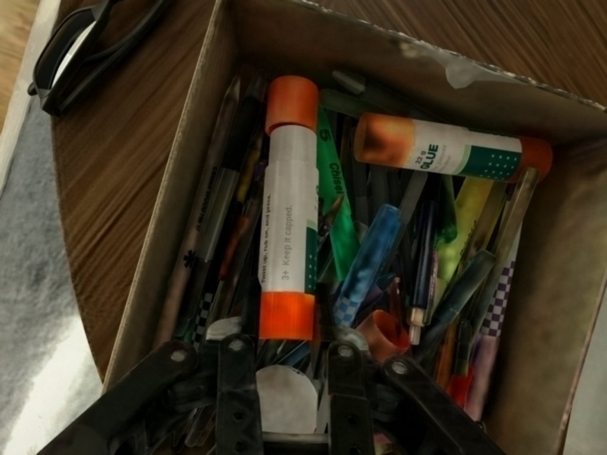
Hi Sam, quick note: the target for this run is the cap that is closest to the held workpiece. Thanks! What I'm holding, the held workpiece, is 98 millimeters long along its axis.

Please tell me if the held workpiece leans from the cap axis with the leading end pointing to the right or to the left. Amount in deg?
1° left

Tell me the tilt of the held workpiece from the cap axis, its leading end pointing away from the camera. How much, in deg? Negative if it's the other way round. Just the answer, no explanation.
7

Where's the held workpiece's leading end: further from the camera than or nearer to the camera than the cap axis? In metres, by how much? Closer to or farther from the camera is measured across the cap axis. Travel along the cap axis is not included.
0.0026 m nearer

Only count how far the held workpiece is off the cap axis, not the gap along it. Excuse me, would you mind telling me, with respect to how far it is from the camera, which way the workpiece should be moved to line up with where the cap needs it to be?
Farther from the camera

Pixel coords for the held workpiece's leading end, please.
(293, 137)

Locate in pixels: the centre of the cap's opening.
(290, 132)

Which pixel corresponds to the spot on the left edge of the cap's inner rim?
(267, 130)

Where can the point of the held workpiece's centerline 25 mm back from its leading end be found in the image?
(291, 183)

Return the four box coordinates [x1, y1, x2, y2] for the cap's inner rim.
[267, 122, 313, 142]

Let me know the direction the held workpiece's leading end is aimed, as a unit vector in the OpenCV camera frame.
[0.03, -0.95, 0.30]

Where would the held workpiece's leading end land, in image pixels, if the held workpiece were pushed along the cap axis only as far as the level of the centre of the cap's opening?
(294, 131)
